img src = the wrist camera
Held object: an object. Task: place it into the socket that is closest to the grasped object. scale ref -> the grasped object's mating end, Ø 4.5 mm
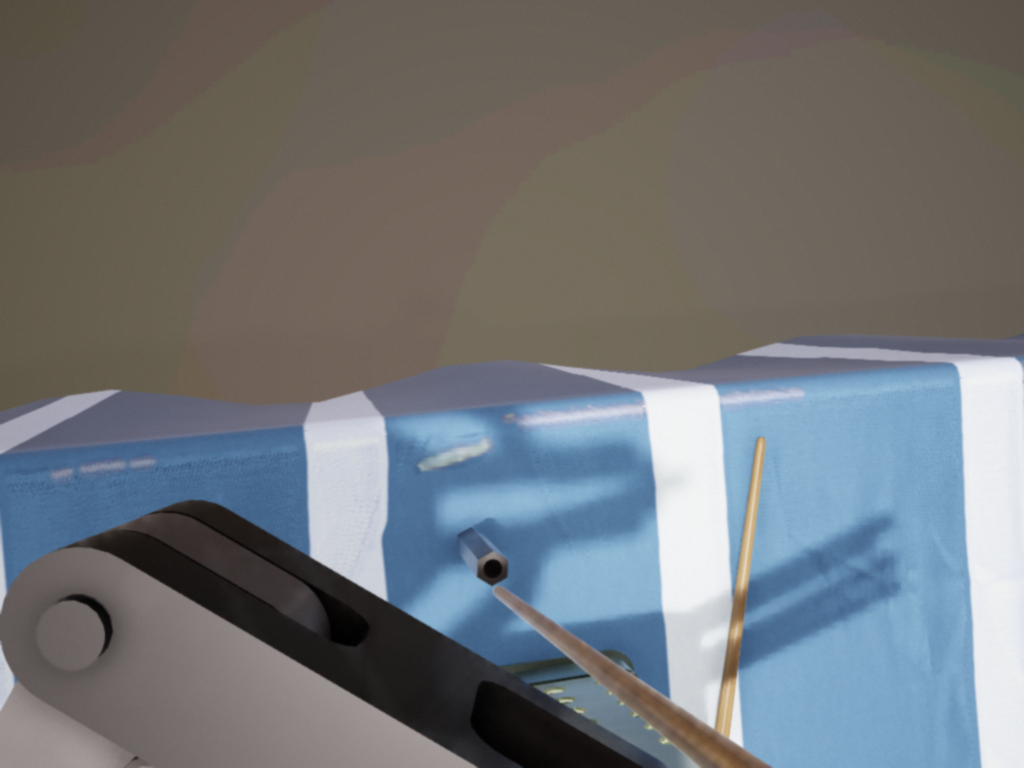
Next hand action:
Swing the object's rear end 6° left, pivoting on its leading end. Move the object 0.7 mm right and 4.4 mm up in the image. Then slide it straight in.
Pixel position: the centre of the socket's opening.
[492, 568]
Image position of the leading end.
[497, 590]
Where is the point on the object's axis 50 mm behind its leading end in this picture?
[545, 626]
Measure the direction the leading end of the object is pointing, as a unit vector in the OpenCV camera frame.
[-0.28, 0.00, 0.96]
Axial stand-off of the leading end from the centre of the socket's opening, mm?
Can't tell exactly when looking along the axis: probably 0 to 25 mm. A side view would settle it.
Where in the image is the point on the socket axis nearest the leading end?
[499, 576]
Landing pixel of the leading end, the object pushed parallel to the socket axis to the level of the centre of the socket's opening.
[490, 582]
